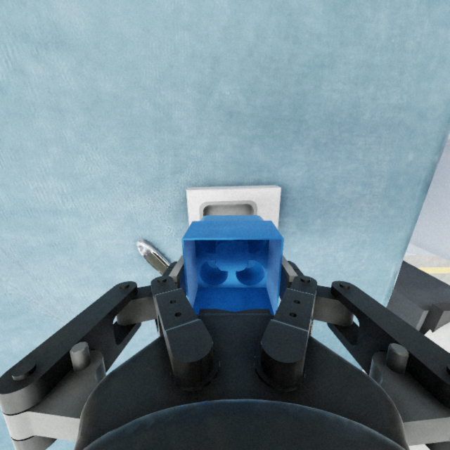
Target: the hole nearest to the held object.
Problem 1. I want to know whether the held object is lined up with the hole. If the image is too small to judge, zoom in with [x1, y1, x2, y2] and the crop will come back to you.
[150, 150, 300, 300]
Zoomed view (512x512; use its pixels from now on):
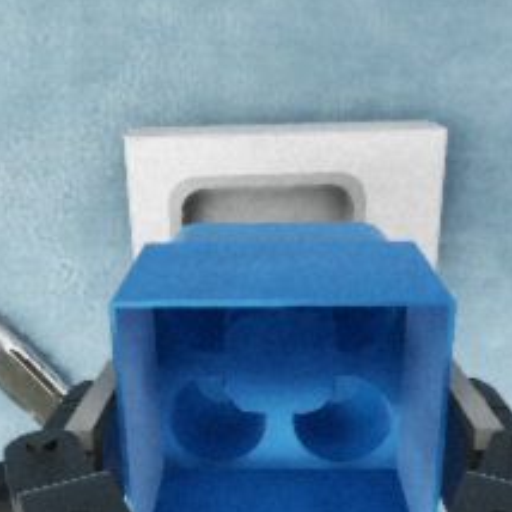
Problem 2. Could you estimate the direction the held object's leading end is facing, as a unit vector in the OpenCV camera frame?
[0.02, -0.32, 0.95]
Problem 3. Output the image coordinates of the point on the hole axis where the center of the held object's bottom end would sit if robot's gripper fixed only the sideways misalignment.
(289, 342)
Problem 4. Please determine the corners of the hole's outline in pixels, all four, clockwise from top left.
(179, 188), (354, 183), (349, 340), (188, 348)
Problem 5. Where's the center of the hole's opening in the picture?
(268, 268)
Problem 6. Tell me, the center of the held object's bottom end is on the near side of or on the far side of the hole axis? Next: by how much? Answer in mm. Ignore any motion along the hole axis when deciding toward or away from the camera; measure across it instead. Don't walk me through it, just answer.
6 mm to the near side
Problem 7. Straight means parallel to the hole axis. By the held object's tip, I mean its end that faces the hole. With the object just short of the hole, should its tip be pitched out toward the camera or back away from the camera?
Out toward the camera
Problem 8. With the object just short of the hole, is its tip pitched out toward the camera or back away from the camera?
Back away from the camera
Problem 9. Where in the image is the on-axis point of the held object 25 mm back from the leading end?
(279, 369)
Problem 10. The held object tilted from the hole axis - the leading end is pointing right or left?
Right
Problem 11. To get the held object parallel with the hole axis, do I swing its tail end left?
No
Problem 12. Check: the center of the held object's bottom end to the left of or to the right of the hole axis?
Left
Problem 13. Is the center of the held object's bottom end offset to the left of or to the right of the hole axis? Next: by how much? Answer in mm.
2 mm left
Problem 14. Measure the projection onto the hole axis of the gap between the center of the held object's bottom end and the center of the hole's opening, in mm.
59
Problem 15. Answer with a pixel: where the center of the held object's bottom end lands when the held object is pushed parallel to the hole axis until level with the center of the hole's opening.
(260, 255)
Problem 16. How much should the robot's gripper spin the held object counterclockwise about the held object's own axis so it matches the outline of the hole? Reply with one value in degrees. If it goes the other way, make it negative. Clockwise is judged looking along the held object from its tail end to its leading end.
0
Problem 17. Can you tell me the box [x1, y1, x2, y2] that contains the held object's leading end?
[165, 221, 392, 419]
